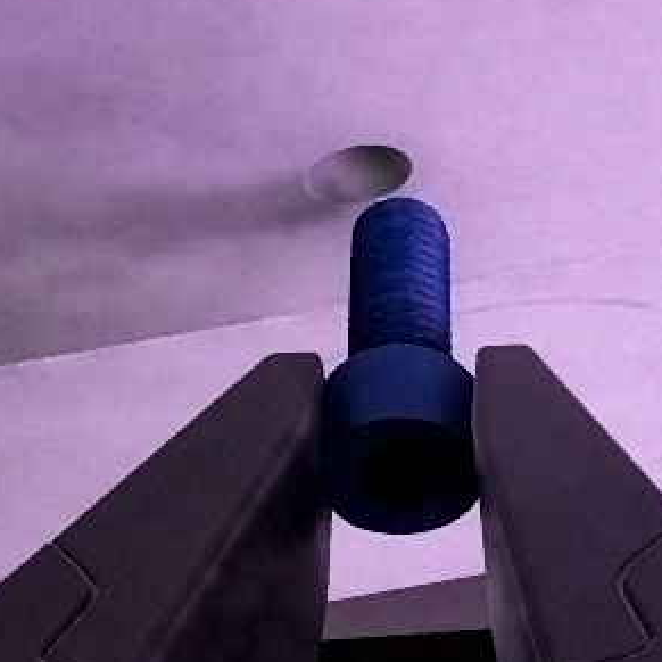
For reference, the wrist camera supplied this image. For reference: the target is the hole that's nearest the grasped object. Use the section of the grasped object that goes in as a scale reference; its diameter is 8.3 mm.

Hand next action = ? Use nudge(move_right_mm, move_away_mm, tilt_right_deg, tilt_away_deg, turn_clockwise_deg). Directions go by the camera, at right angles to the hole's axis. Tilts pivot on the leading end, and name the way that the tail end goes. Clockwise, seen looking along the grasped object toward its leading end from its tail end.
nudge(-2.5, -0.1, 7, 21, 0)
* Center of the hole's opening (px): [358, 176]
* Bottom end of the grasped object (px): [400, 235]
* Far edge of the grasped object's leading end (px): [405, 272]
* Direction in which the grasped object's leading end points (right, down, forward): [0.01, -0.65, 0.76]
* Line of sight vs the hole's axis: 58 degrees
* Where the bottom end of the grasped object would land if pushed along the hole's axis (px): [387, 171]
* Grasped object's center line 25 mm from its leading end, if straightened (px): [455, 509]
